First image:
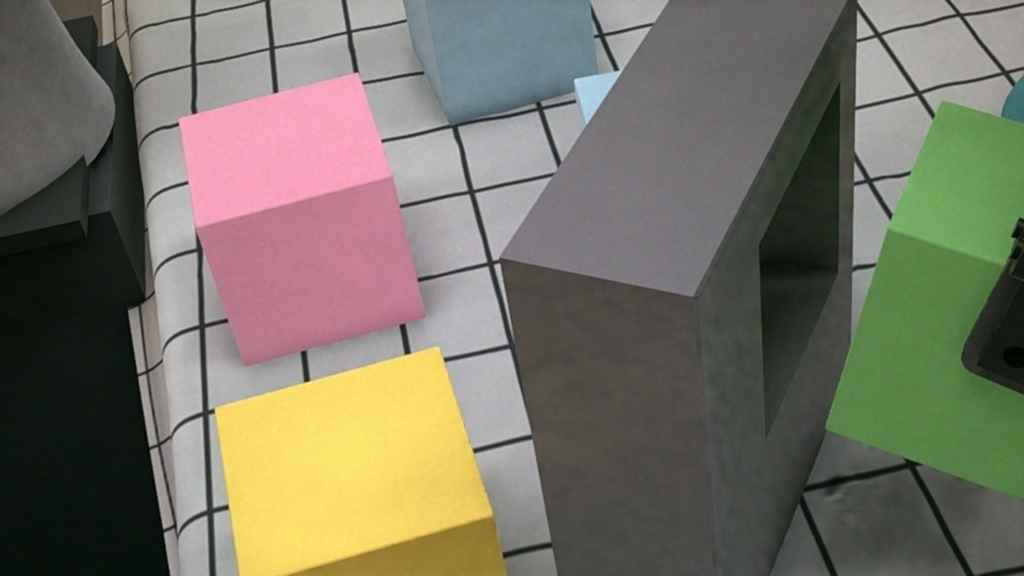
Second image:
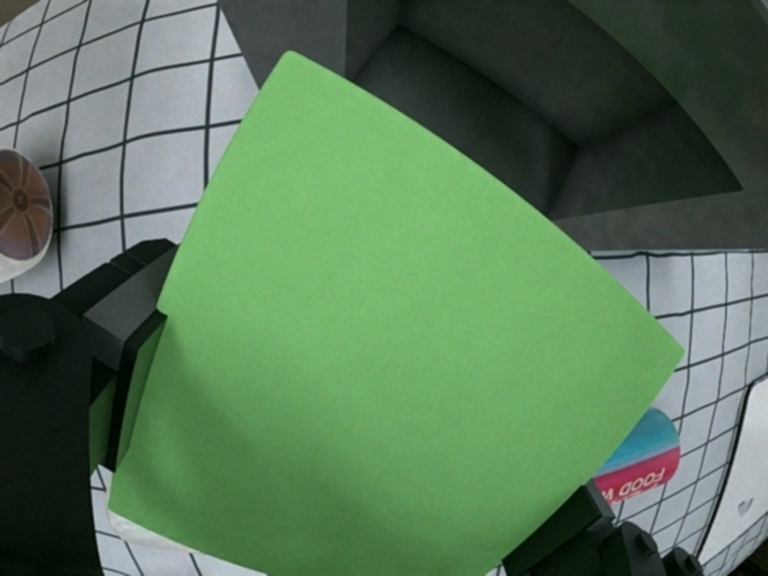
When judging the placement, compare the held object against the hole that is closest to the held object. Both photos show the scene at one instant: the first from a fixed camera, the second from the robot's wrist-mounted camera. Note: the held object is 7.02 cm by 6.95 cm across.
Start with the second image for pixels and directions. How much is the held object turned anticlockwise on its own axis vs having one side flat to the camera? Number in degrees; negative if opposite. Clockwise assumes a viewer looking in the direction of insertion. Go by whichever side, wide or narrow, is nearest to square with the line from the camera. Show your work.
Across its leading end, its midline runs from (308, 106) to (579, 288)
Square to the camera, that would run from (320, 120) to (604, 301)
So it's rolled about 20° clockwise
=> -20
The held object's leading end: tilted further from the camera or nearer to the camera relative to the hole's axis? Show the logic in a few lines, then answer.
If it were straight, the held object would be seen about 73° from end-on
It's seen about 84° from end-on
Its tail end leans 84 - 73 = 11° further from the camera, so its leading end points nearer to the camera
=> Nearer
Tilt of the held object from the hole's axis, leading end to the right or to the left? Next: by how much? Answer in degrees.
1° right
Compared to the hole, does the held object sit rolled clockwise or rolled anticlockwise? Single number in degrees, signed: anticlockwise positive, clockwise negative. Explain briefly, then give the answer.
Across its leading end, its midline runs from (308, 106) to (579, 288)
Matched to the hole, that would run from (311, 111) to (590, 294)
So it's rolled about 8° clockwise
=> -8
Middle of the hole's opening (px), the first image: (802, 260)
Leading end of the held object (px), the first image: (883, 262)
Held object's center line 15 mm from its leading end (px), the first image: (936, 280)
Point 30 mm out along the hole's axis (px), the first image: (910, 280)
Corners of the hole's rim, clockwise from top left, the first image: (840, 80), (838, 273), (765, 440), (758, 245)
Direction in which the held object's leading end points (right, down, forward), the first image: [-0.91, -0.32, 0.26]
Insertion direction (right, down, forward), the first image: [-0.90, -0.19, 0.39]
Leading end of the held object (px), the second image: (466, 204)
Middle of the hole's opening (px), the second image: (494, 111)
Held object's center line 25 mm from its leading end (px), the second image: (399, 310)
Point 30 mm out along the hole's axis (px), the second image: (424, 228)
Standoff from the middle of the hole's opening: 21.5 mm
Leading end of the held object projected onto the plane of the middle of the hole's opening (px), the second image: (513, 122)
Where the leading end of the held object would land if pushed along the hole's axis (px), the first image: (807, 248)
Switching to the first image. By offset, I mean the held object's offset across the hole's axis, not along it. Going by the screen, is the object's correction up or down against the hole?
The correction is down on the screen.
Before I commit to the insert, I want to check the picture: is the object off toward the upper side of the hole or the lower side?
It's off toward the upper side in the picture.
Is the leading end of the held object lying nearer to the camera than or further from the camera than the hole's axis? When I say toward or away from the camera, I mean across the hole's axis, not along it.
Further
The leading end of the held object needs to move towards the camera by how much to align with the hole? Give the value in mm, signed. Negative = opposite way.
+2.9
